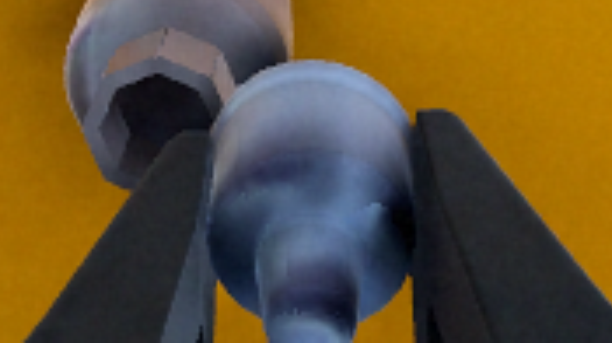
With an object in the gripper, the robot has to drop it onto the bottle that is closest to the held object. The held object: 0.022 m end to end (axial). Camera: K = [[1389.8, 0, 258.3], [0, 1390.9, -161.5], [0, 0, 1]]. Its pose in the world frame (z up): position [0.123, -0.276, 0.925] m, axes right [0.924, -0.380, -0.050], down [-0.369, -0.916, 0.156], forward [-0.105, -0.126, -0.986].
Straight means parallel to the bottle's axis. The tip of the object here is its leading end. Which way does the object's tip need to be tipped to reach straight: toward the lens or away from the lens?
Away from the lens, by 12°.

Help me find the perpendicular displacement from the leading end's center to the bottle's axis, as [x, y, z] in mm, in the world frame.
[-12.1, 5.2, 0.0]

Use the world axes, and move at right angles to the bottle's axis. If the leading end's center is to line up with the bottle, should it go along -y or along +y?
+y

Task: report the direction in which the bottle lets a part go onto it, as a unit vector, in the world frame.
[0.00, 0.00, -1.00]

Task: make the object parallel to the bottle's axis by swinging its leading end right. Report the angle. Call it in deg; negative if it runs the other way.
2

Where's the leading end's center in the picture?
(314, 149)

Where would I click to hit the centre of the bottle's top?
(157, 129)

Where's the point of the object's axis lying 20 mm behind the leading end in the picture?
(311, 316)

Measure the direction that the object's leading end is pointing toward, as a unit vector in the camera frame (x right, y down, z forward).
[0.05, -0.35, 0.93]

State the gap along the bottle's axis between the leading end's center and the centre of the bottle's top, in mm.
3.4 mm

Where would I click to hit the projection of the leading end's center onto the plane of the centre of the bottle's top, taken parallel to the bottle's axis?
(315, 134)

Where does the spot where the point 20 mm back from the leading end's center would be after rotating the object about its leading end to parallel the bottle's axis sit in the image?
(311, 262)

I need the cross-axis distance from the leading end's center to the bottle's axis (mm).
13.2 mm
